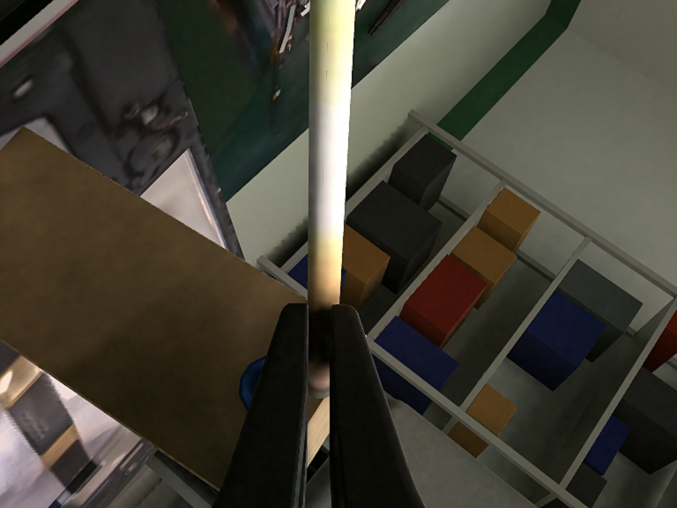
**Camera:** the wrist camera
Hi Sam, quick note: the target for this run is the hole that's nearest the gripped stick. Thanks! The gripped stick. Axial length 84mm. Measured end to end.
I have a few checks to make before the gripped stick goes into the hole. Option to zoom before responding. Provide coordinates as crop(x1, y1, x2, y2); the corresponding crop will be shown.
crop(150, 200, 450, 500)
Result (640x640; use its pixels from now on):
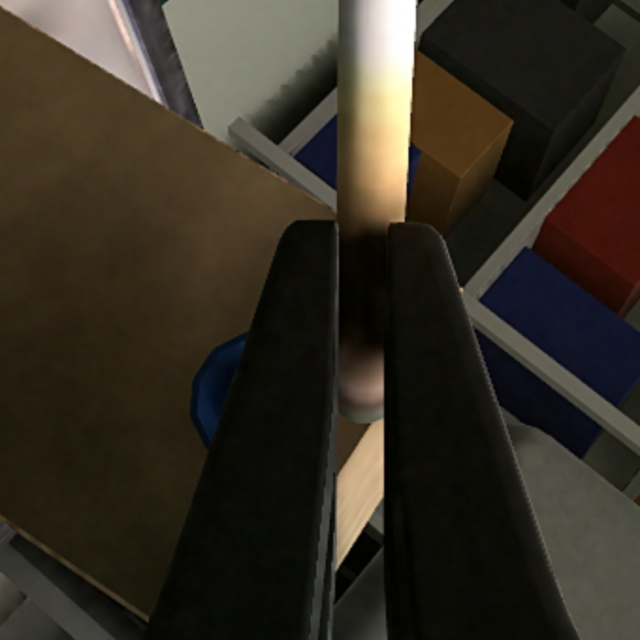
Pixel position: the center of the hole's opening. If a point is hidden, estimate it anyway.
[260, 399]
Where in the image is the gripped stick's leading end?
[364, 398]
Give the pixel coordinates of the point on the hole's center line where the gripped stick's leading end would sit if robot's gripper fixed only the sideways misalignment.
[256, 388]
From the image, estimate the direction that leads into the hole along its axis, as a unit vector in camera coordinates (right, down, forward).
[-0.01, 0.38, 0.92]
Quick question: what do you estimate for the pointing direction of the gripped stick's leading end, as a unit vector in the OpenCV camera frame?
[-0.03, 0.72, 0.69]
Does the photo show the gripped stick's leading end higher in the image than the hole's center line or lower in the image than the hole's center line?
lower
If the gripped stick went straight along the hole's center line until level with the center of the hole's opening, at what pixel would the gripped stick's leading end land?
[365, 408]
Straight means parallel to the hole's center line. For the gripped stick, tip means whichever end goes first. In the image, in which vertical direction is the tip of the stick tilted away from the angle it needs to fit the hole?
Down
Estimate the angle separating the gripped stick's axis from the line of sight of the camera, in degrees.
36.5 degrees
